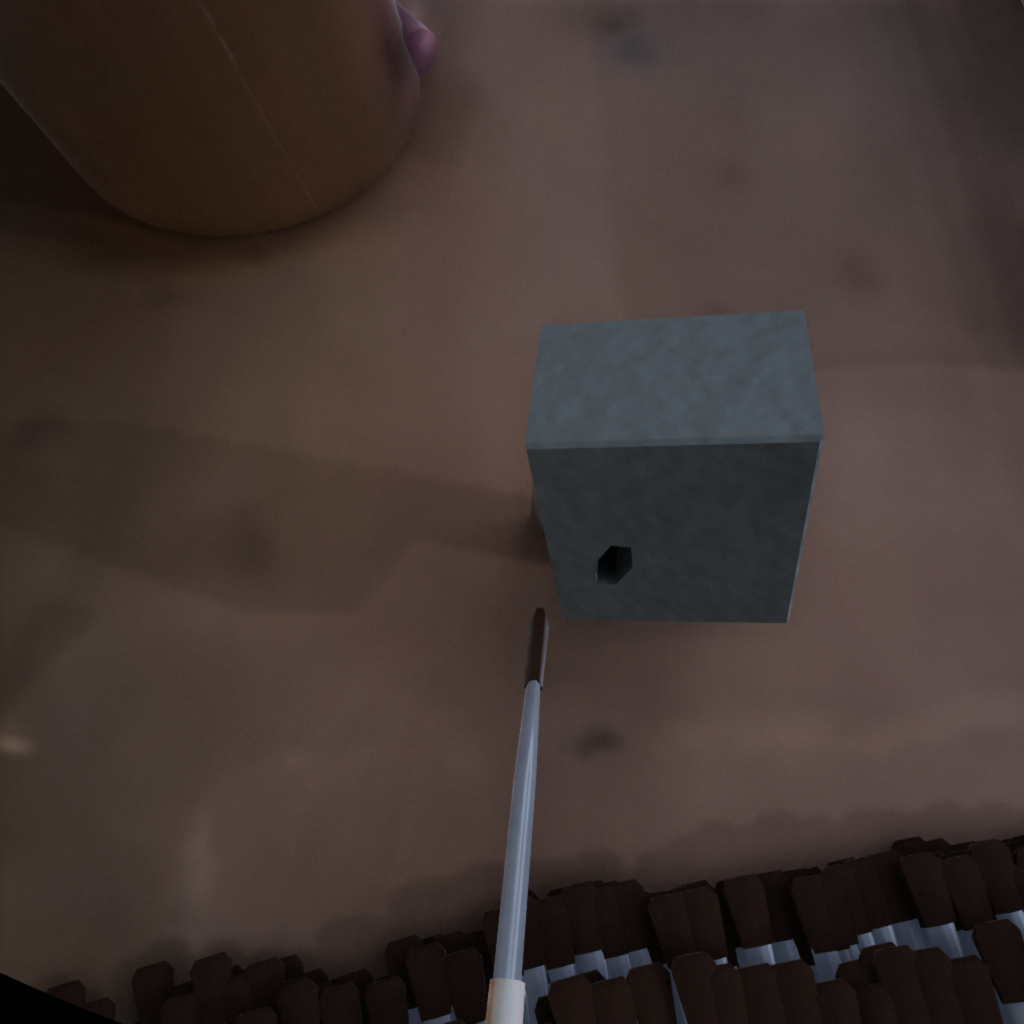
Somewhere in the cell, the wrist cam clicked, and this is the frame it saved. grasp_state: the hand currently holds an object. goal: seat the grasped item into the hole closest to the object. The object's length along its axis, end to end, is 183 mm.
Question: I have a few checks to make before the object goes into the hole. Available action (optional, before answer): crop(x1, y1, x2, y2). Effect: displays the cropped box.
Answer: crop(240, 400, 700, 860)
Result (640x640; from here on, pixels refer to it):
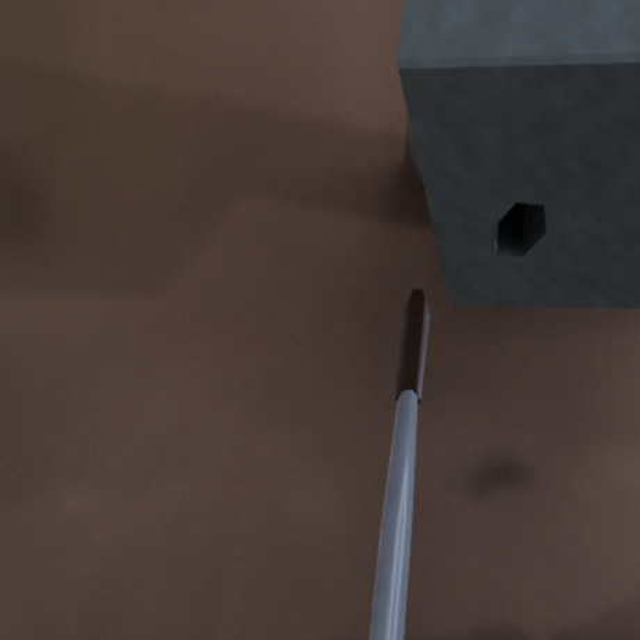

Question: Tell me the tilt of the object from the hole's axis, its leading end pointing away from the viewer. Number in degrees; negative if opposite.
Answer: -1

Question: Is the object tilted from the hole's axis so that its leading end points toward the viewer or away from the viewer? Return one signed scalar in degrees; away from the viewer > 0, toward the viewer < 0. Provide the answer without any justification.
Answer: -1

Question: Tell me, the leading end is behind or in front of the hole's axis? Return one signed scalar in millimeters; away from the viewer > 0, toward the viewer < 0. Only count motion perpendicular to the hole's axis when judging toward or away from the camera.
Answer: -1
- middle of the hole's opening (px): [519, 230]
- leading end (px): [416, 300]
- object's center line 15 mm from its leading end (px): [403, 455]
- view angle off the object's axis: 60 deg
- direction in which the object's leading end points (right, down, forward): [0.10, -0.79, 0.60]
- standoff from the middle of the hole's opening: 9 mm
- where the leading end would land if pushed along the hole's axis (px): [425, 219]
